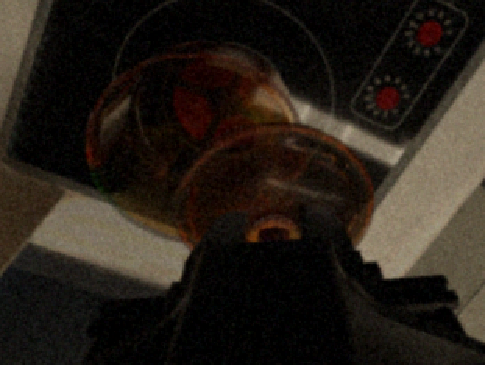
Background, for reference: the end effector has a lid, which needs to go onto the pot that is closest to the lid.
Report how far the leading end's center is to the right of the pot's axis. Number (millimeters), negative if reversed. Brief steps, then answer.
Leading end at (274, 208), pot at (199, 156)
Gap along the axis ≈ 5.5 mm
Pushed straight on, it lands at (274, 200)
Its miss has a component of 80.9 px to the right
Scale that way ≈ 2.4 px/mm
Offset = 80.9 / 2.4 = 33.7 mm
=> 33.7
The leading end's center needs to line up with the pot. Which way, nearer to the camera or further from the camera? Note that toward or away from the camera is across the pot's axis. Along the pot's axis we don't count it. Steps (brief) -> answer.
Leading end at (274, 208), pot at (199, 156)
Gap along the axis ≈ 5.5 mm
Pushed straight on, it lands at (274, 200)
Its miss has a component of 34.5 px further from the camera
Scale that way ≈ 2.04 px/mm
Offset = 34.5 / 2.04 = 16.9 mm
=> nearer
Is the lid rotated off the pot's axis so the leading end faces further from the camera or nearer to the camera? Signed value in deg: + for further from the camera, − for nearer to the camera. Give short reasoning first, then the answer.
If it were straight, the lid would be seen about 38° from end-on
It's seen about 41° from end-on
Its back end leans 41 - 38 = 3° further from the camera, so its leading end points nearer to the camera
=> -3
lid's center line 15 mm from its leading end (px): (275, 236)
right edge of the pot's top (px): (302, 169)
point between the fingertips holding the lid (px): (275, 231)
